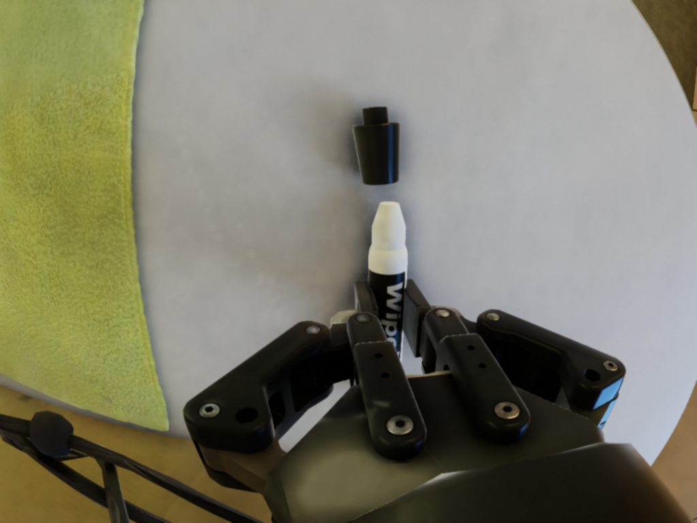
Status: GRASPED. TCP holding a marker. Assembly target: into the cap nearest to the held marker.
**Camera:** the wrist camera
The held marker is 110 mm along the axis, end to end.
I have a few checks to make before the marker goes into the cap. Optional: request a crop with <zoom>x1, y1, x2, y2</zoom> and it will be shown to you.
<zoom>290, 150, 460, 320</zoom>
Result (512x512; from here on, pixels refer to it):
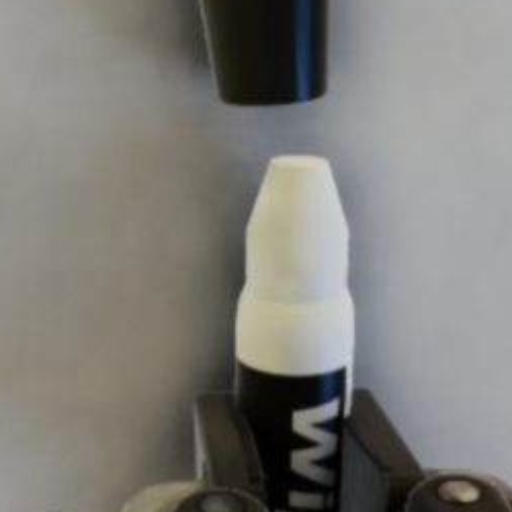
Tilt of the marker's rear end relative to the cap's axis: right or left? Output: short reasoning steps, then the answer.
Leading end at (299, 160)
50 mm back along its center line: (288, 481)
If it were straight, that would be at (315, 472)
The difference has a component of 26.5 px left
At about 6.4 px/mm, that's 26.5 / 6.4 = 4.1 mm
Its rear end leans asin(4.1 / 50) = 5° that way, so its leading end points right
Answer: Left
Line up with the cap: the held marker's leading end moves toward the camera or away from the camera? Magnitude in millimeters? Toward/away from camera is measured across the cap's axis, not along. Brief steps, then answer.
Leading end at (299, 160), cap at (272, 92)
Gap along the axis ≈ 9.8 mm
Pushed straight in, it lands at (294, 91)
Its miss has a component of 0.2 px toward the camera
Scale that way ≈ 1.33 px/mm
Offset = 0.2 / 1.33 = 0.2 mm
Answer: Away, 0.2 mm
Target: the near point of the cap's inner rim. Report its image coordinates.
(272, 103)
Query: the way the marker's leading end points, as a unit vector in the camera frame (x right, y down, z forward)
[-0.01, -0.93, -0.36]
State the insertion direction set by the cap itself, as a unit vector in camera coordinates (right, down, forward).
[-0.10, -0.91, -0.39]
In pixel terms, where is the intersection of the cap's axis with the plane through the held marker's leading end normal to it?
(277, 161)
